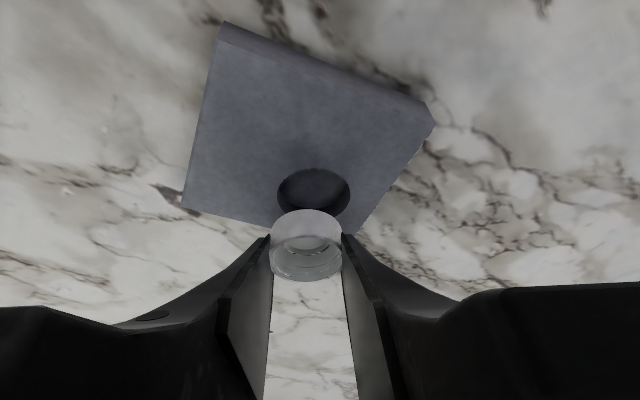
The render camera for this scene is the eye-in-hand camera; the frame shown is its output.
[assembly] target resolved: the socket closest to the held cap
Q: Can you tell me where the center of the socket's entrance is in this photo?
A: [313, 197]

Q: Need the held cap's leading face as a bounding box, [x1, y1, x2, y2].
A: [271, 207, 341, 254]

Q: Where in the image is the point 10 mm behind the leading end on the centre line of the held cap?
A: [306, 251]

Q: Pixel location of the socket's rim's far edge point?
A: [314, 222]

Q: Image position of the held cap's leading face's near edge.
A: [305, 207]

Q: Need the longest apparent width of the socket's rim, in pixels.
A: 73

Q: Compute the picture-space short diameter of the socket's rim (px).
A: 54

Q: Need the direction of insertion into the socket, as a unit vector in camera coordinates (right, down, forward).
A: [-0.04, -0.69, 0.72]

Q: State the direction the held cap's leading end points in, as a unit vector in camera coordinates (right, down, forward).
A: [-0.05, -0.68, 0.73]

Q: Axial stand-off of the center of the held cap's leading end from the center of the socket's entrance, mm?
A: 13.4 mm

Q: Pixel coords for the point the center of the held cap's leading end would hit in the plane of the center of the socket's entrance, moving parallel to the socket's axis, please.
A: [306, 210]

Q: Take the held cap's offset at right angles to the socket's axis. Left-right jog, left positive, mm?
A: -3.6 mm

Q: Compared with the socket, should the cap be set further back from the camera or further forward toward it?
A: Further forward

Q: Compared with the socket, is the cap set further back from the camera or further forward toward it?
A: Further back
